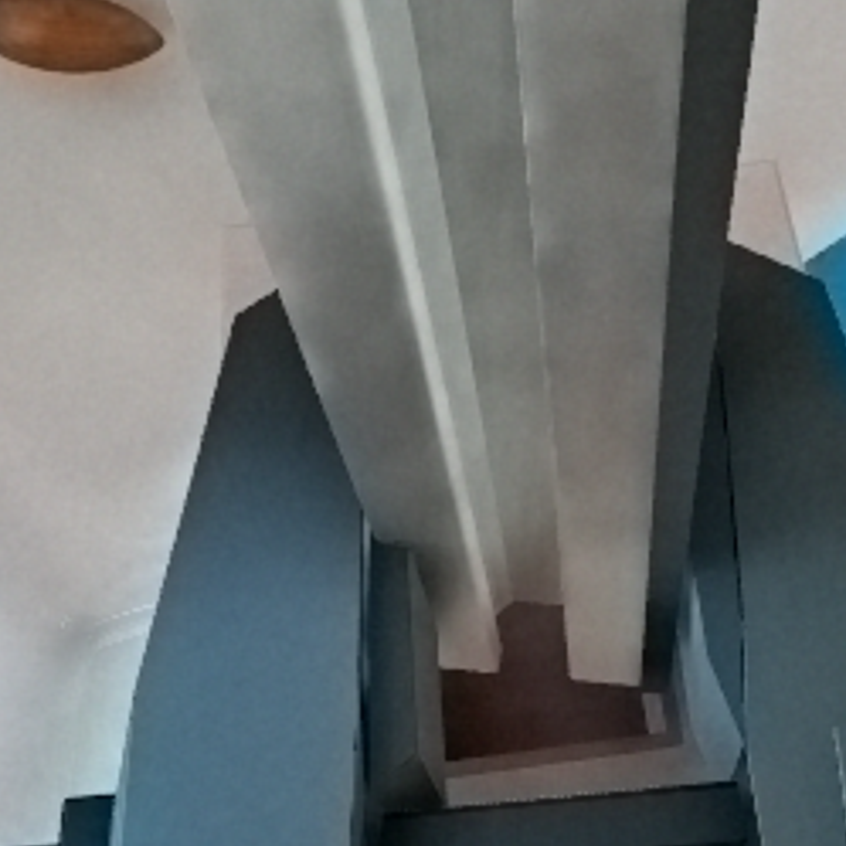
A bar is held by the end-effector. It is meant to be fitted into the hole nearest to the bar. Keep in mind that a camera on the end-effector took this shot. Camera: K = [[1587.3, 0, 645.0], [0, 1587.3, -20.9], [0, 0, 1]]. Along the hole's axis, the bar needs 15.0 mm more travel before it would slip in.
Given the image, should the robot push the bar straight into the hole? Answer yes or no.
No. Tilt the bar's tail end 4° away from the camera, pivoting on its leading end. Turn it 14° counterclockwise, as seen from its tail end. Move the bar 3.9 mm left. Then guide it straight in.

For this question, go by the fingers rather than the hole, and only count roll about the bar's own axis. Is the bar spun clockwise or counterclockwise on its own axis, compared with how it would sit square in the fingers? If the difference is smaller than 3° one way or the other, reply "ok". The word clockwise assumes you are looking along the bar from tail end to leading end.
Clockwise
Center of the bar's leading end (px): x=556, y=557
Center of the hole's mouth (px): x=517, y=618
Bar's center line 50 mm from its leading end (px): x=535, y=322
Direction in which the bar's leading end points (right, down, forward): [-0.02, 0.59, 0.81]
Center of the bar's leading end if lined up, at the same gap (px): x=511, y=560
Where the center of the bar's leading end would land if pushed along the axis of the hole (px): x=558, y=616
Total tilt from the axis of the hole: 5°
